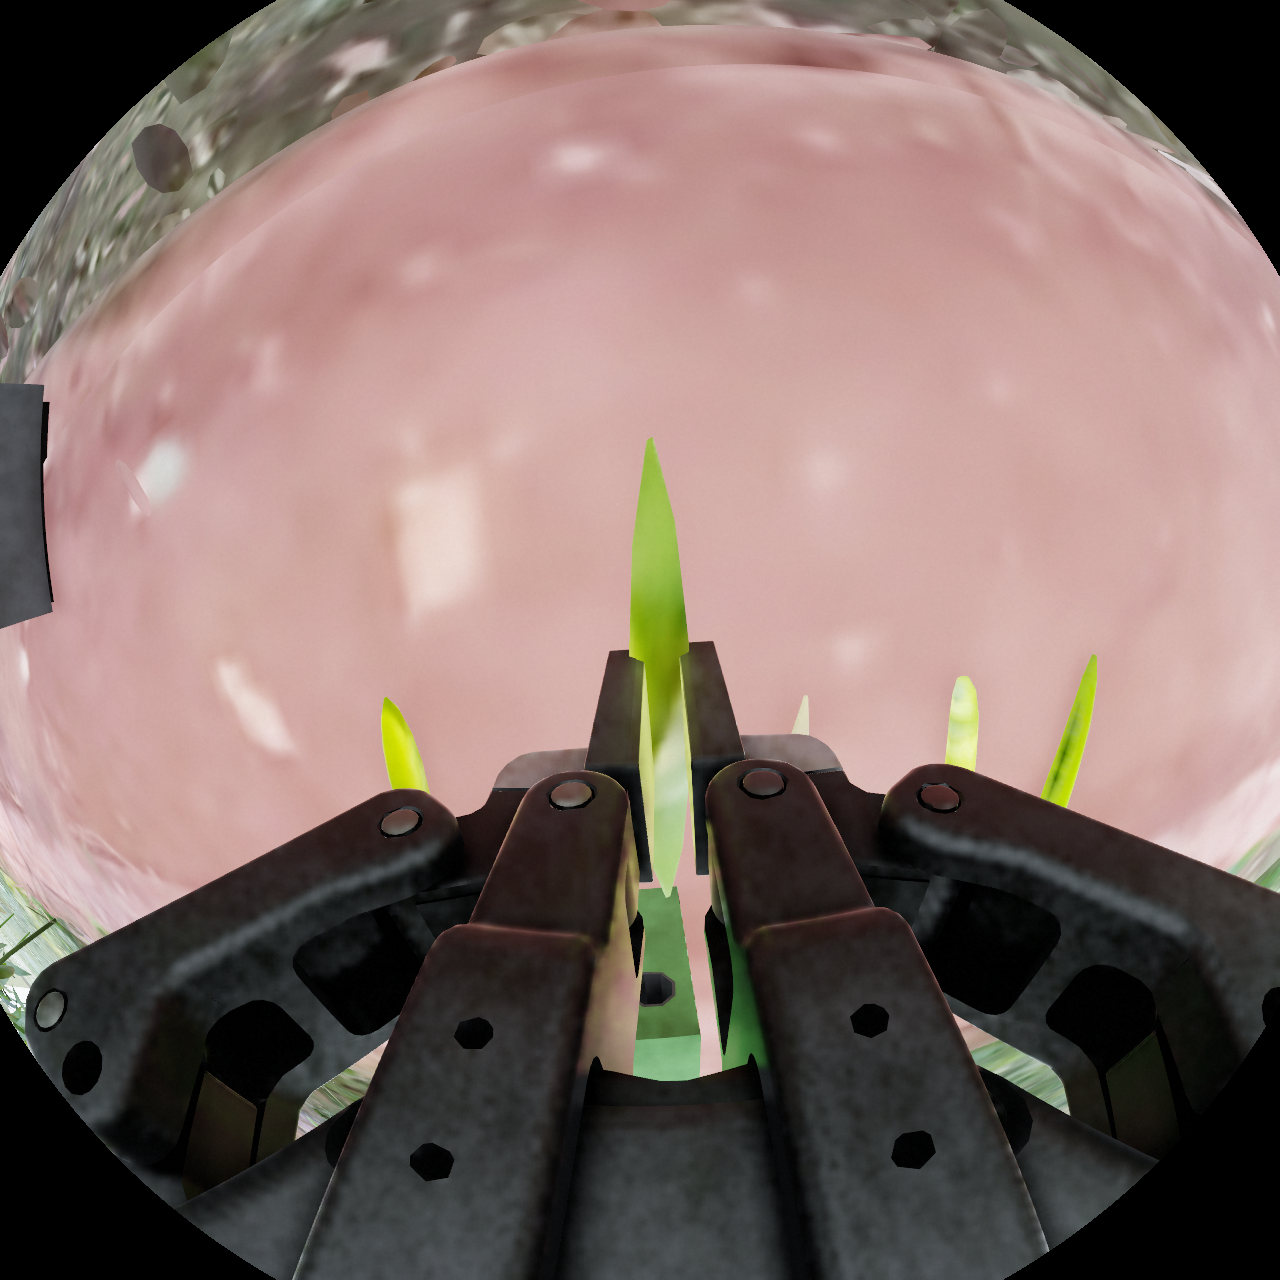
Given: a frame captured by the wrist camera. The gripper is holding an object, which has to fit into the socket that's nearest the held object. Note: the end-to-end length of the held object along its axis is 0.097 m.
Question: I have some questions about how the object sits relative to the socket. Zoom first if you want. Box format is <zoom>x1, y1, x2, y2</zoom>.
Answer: <zoom>450, 730, 820, 1100</zoom>
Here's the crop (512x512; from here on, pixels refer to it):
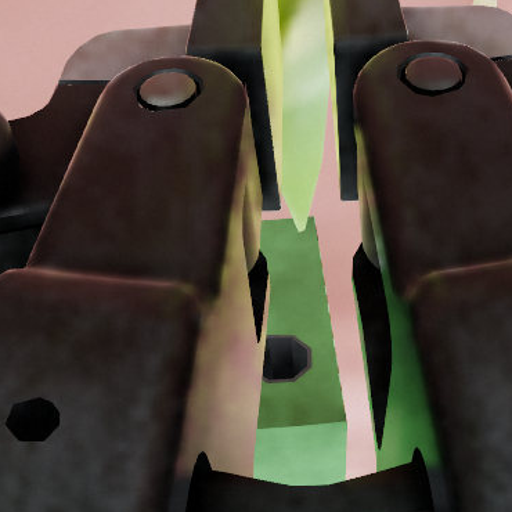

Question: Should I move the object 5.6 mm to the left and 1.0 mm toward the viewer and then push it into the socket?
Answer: Yes. It's already straight, so go ahead.
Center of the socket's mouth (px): [279, 358]
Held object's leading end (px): [300, 230]
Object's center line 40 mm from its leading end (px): [293, 26]
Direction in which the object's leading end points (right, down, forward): [0.05, 0.96, 0.28]

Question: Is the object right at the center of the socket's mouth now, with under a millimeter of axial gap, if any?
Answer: No
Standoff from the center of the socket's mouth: 35.5 mm
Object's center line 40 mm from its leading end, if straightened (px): [289, 22]
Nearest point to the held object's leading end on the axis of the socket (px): [267, 237]
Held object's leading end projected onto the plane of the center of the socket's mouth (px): [307, 352]
